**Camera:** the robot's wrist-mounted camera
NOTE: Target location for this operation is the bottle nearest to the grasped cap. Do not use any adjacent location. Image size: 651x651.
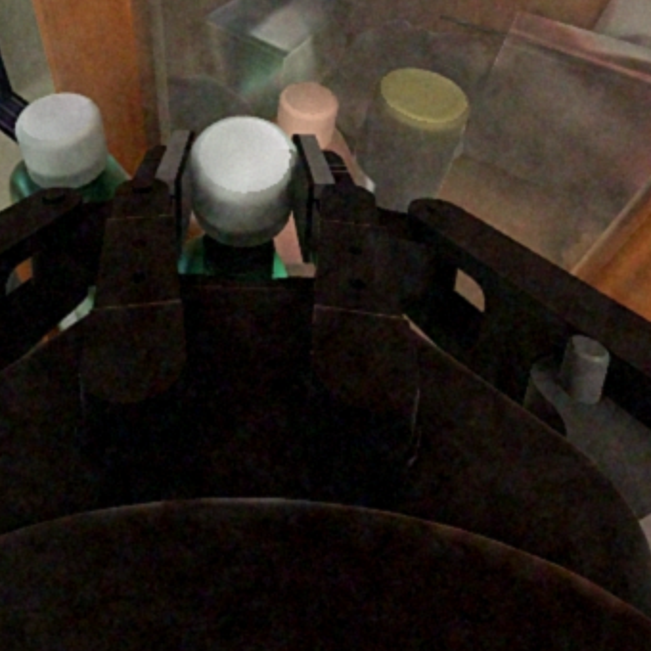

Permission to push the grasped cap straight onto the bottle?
No. Swing the grasped cap's top 6° away from the camera, pivoting on its bottom. Move the grasped cap 12.1 mm towards the camera. Then slide it straight on.

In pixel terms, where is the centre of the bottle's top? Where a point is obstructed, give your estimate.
[238, 246]

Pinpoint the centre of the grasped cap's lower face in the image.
[242, 200]

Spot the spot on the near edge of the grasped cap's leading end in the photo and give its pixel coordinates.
[239, 247]

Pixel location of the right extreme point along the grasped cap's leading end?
[292, 203]

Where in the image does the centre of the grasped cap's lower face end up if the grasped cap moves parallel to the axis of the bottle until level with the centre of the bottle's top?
[241, 213]

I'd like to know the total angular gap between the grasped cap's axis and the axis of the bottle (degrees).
6
